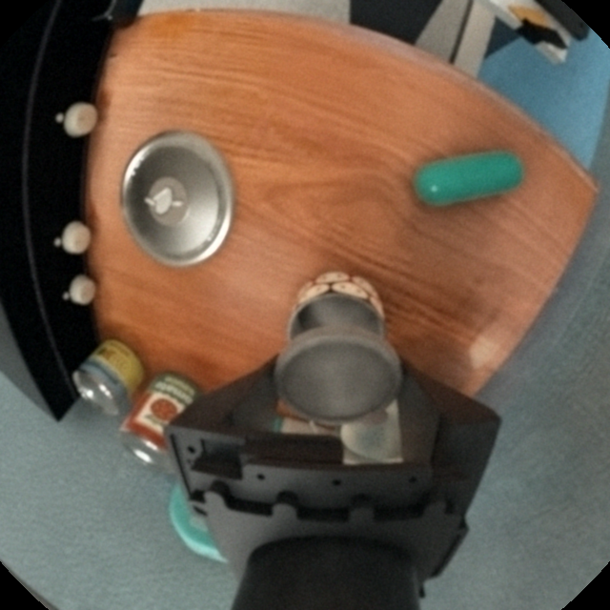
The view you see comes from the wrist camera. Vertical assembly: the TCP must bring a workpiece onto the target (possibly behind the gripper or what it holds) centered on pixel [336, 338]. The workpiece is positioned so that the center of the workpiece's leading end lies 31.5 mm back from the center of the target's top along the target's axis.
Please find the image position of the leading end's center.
(337, 376)
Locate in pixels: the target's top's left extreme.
(286, 335)
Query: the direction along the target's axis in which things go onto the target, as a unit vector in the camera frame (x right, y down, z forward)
[0.14, -0.49, 0.86]
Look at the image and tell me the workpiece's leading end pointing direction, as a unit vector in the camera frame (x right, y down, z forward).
[0.09, -0.49, 0.87]
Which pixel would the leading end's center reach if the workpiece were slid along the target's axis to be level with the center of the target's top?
(340, 341)
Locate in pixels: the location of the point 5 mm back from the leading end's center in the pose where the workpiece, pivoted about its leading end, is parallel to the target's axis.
(337, 382)
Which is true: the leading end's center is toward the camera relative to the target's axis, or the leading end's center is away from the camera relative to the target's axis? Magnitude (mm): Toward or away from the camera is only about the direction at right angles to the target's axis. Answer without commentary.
away, 2 mm
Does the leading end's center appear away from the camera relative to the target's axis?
yes
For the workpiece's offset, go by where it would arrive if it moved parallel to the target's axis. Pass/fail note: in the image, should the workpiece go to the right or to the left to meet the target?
To the left
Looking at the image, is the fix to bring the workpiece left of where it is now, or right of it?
The fix is to bring it left.
